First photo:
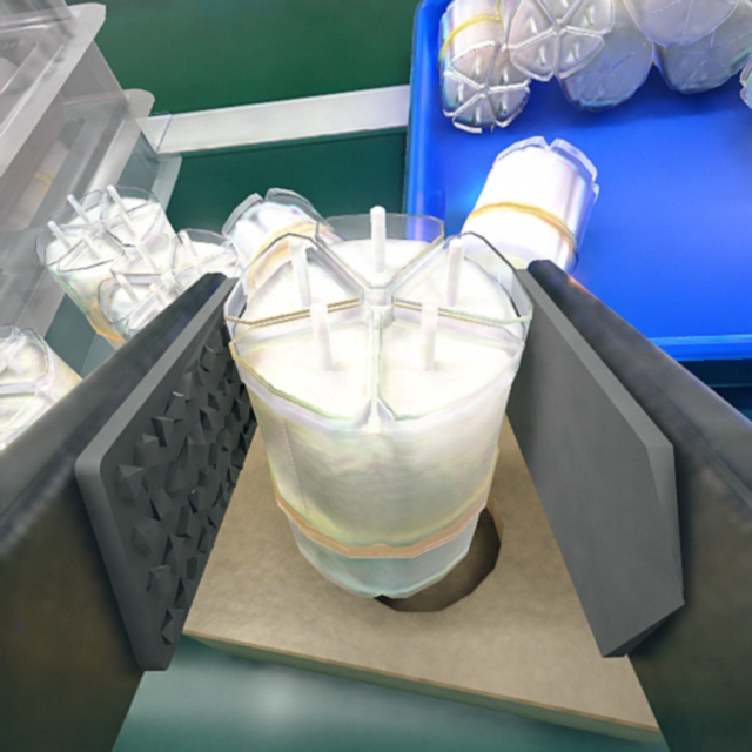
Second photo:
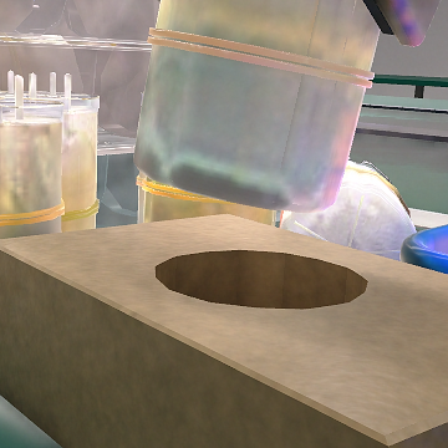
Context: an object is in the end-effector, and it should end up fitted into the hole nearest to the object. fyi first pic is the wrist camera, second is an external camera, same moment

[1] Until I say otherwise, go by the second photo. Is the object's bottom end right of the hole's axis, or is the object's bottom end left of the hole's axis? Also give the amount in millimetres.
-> left, 6.0 mm
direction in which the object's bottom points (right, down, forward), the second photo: [-0.20, 0.96, 0.20]
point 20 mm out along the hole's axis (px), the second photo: (266, 169)
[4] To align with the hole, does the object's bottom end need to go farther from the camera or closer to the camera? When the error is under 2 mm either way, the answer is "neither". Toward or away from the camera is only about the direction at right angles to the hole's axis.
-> neither
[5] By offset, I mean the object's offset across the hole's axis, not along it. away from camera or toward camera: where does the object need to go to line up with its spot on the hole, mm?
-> toward camera, 1.4 mm
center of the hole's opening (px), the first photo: (416, 523)
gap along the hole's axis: 16.1 mm
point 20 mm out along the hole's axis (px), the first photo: (408, 490)
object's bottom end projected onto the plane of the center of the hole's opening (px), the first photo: (393, 535)
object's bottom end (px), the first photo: (384, 509)
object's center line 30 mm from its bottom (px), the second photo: (267, 22)
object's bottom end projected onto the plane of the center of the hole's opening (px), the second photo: (227, 271)
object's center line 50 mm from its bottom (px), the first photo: (378, 345)
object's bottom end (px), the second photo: (231, 187)
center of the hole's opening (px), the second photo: (259, 275)
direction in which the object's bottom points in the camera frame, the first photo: [0.03, 0.65, 0.76]
